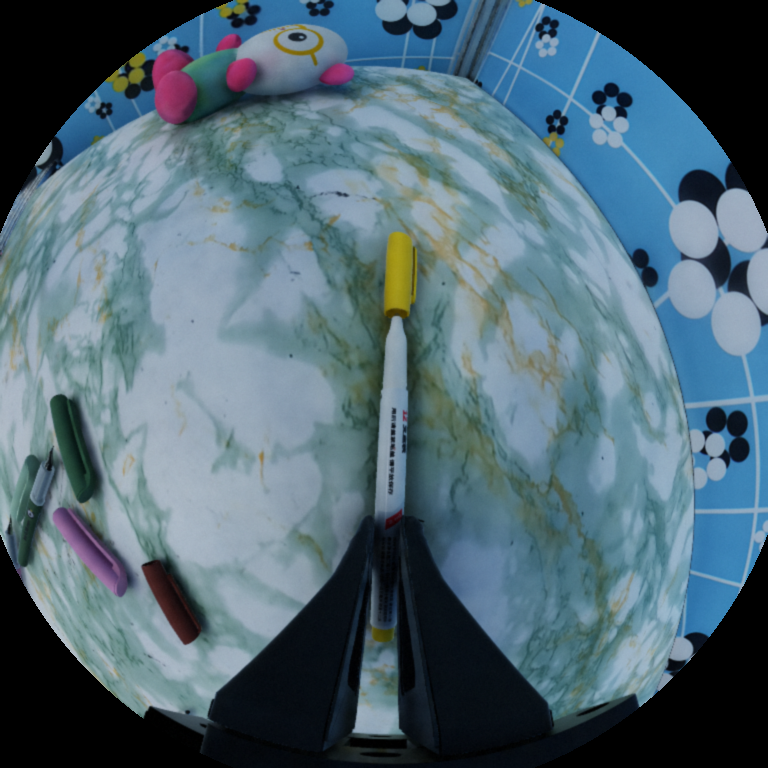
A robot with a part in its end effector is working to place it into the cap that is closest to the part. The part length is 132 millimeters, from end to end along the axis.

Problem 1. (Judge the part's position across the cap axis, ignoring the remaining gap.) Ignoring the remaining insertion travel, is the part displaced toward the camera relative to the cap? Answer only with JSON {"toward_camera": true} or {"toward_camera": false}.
{"toward_camera": true}
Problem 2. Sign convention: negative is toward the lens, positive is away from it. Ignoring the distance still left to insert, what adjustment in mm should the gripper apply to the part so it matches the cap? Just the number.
2.0
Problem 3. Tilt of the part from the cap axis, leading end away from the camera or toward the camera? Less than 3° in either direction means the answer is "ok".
ok
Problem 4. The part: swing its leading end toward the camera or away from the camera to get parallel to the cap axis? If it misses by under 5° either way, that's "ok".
ok
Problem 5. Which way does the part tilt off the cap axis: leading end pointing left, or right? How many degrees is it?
Left, 1°
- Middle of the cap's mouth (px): (396, 314)
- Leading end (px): (397, 313)
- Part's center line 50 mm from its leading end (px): (392, 437)
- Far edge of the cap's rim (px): (396, 318)
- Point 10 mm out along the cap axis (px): (395, 336)
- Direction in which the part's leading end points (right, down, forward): [0.04, -0.97, 0.25]
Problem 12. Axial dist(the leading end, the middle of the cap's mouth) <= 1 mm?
Yes
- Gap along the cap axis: 0.6 mm
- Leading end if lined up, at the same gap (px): (396, 315)
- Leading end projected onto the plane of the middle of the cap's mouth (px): (397, 311)
